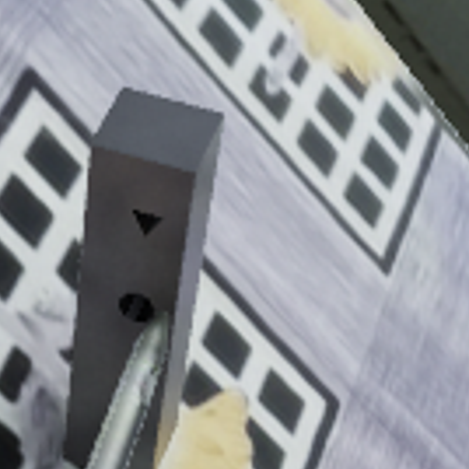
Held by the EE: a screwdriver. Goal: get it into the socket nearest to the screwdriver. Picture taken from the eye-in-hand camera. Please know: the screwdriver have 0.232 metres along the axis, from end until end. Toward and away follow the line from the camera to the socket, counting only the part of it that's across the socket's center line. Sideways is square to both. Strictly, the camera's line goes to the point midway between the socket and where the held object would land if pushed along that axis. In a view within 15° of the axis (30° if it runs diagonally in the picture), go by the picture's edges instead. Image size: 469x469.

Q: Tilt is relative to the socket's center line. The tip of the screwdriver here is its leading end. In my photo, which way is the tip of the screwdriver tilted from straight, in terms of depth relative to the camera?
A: Away from the camera

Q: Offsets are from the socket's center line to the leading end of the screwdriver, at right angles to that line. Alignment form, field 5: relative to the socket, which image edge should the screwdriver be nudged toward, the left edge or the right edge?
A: Left edge

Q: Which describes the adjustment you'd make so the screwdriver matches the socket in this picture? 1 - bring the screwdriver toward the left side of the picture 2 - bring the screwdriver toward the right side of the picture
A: 1

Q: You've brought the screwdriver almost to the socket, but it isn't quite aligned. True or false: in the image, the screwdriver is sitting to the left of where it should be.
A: False
